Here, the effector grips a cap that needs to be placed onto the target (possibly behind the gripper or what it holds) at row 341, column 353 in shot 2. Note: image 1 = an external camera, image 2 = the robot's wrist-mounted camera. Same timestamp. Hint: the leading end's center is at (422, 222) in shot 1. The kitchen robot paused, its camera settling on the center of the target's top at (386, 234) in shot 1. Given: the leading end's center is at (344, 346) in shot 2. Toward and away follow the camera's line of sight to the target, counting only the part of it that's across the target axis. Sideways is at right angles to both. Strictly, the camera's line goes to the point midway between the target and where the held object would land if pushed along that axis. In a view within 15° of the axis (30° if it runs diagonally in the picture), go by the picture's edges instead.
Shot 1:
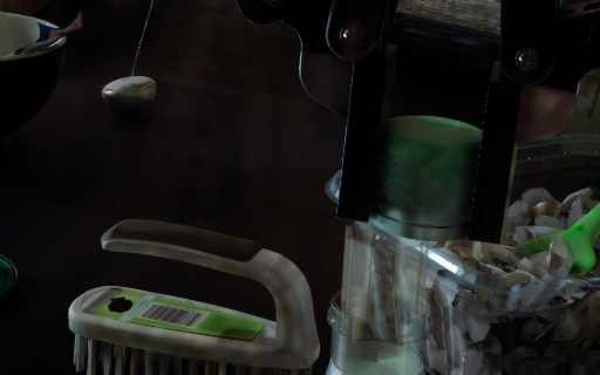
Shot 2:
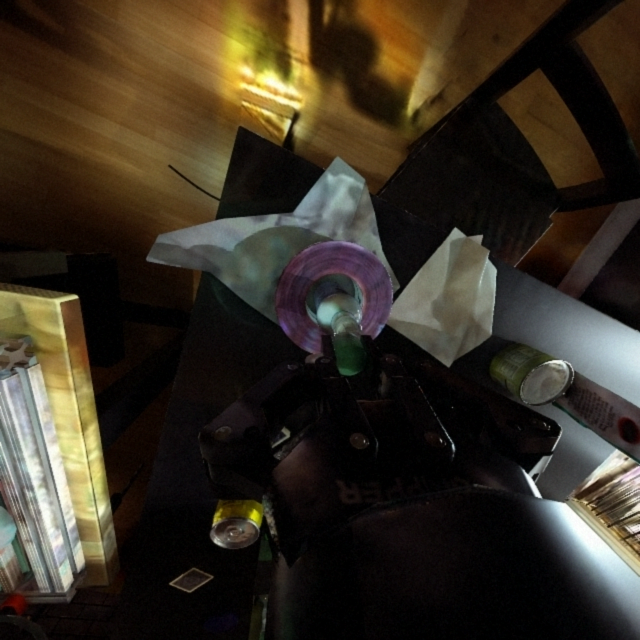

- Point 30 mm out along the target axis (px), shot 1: (396, 110)
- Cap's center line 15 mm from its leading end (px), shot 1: (429, 161)
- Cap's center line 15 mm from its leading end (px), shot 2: (347, 355)
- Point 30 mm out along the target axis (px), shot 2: (363, 360)
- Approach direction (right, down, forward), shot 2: [-0.08, -0.33, 0.94]
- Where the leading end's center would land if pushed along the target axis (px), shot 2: (343, 344)
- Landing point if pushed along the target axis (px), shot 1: (421, 234)
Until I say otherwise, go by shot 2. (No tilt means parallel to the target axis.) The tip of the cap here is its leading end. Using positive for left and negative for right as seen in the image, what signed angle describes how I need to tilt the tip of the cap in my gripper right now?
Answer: 1.7°
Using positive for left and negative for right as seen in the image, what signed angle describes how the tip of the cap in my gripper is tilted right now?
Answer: -1.7°
